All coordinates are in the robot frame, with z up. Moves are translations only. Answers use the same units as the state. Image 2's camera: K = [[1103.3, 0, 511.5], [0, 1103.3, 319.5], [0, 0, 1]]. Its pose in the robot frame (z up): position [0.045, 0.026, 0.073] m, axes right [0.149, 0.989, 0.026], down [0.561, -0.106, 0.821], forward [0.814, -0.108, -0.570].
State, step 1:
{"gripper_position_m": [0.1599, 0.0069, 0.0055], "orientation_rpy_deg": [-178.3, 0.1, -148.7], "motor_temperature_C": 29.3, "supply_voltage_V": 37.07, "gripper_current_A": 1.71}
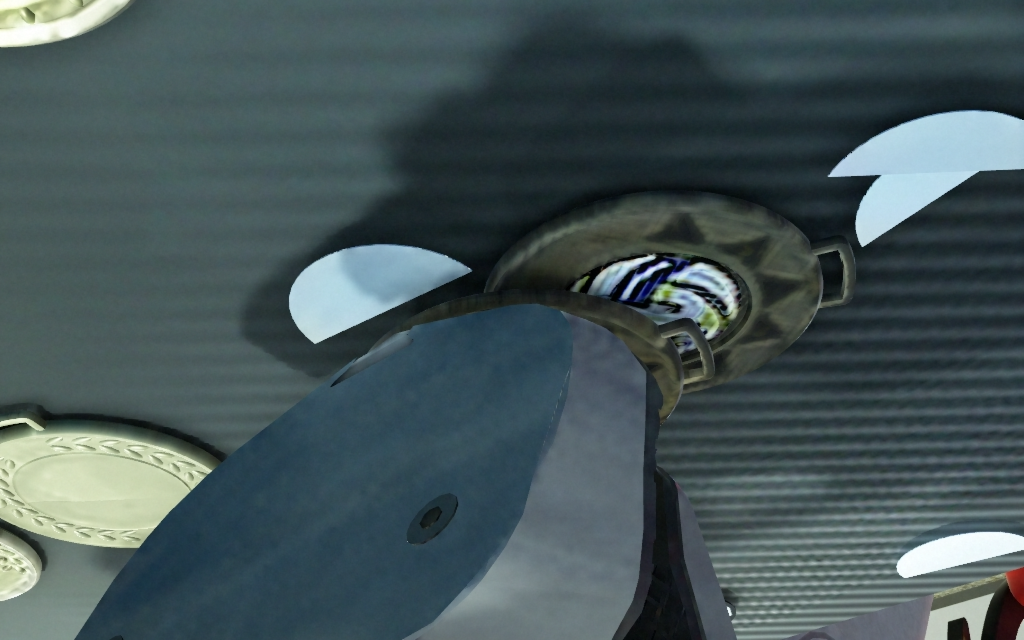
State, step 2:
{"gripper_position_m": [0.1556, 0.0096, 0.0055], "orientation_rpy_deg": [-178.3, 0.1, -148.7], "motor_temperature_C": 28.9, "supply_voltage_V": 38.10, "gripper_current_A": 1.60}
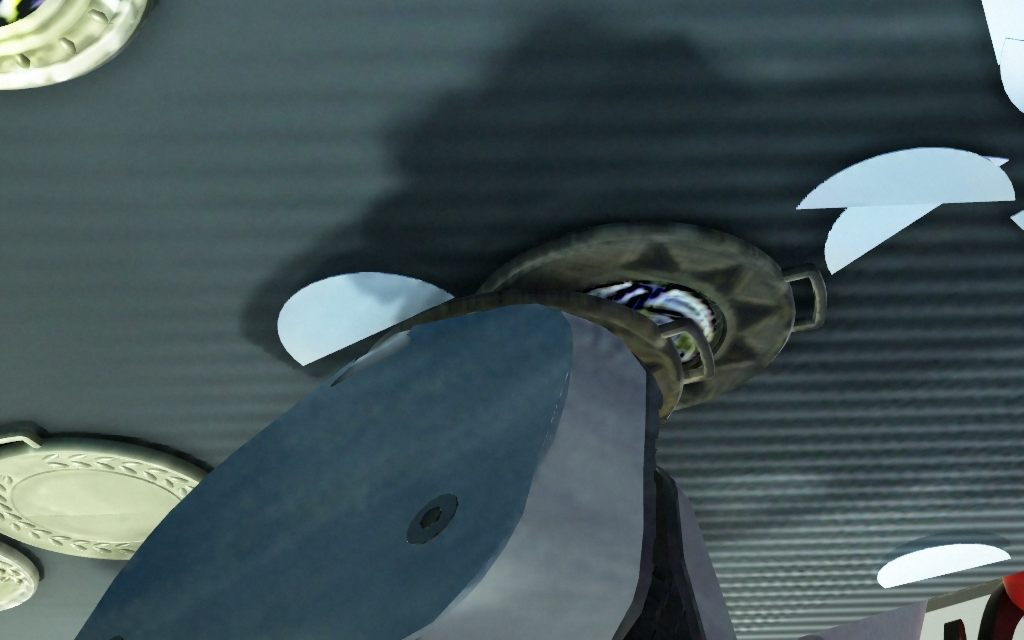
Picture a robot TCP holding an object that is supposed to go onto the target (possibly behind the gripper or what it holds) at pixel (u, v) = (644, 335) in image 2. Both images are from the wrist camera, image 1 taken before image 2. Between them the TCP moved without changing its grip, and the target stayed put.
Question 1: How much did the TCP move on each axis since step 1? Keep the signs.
[-0.0043, 0.0027, 0.0000]

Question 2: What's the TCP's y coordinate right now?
0.0096

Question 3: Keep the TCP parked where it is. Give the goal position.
[0.1556, 0.0096, 0.0055]

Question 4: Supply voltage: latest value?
38.10 V

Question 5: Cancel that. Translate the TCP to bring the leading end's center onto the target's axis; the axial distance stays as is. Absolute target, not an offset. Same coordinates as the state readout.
[0.1530, 0.0229, 0.0055]
